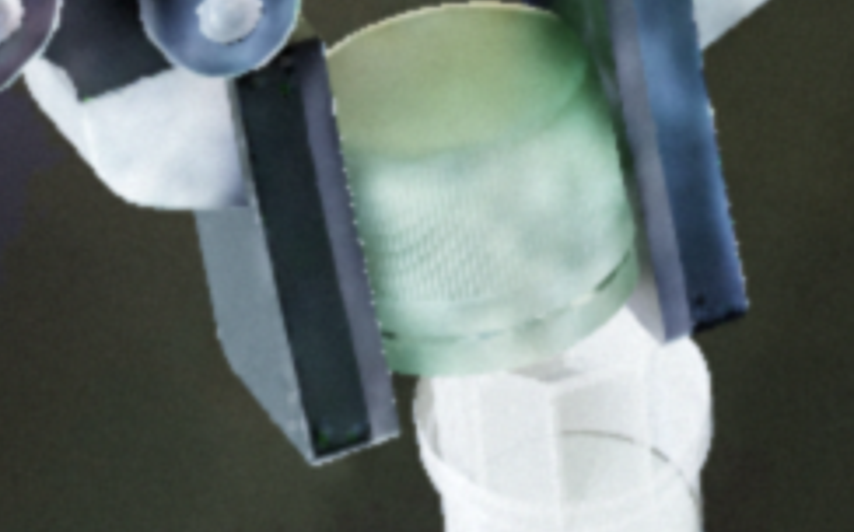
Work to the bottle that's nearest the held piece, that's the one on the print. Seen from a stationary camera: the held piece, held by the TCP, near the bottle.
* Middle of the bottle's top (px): (553, 304)
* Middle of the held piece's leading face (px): (485, 291)
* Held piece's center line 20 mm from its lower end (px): (440, 80)
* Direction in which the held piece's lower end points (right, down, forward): [0.20, 0.83, 0.51]
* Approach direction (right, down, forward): [0.10, 0.71, 0.70]
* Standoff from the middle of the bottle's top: 6 mm
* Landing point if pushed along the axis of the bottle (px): (490, 340)
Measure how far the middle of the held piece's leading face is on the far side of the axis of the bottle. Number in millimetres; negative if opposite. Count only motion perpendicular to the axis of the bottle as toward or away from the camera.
-3
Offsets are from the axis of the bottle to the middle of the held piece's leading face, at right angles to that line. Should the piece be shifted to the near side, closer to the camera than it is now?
No
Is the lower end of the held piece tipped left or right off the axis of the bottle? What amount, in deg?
Right, 5°
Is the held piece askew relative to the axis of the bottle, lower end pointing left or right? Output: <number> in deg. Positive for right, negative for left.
5
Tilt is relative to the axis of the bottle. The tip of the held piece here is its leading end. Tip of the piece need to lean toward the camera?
No
